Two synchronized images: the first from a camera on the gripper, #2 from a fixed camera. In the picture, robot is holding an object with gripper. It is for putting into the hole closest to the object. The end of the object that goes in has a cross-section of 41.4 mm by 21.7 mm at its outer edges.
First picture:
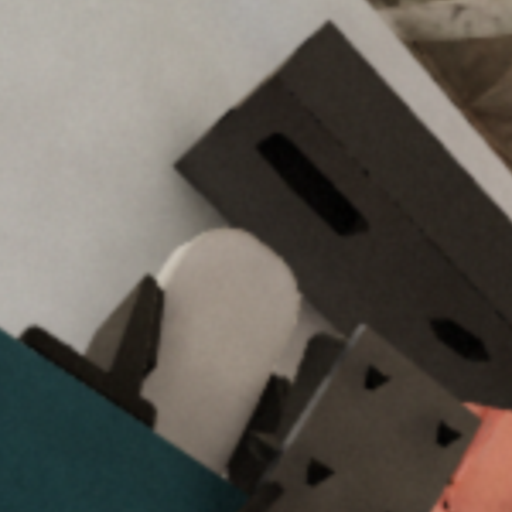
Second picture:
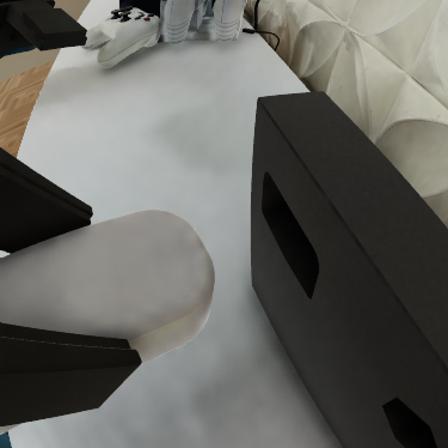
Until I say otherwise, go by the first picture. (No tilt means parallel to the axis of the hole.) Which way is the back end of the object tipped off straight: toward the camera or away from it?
The back end is tipped toward the camera.
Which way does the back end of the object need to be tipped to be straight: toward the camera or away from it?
The back end needs to be tipped away from the camera.
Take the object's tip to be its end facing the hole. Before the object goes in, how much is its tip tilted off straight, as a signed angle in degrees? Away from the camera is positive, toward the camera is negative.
+11°
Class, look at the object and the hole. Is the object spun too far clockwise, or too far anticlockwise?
clockwise
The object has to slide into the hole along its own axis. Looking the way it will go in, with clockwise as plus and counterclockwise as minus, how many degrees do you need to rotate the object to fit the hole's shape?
-2°
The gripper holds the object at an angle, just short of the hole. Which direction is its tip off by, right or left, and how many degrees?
Left, 11 degrees
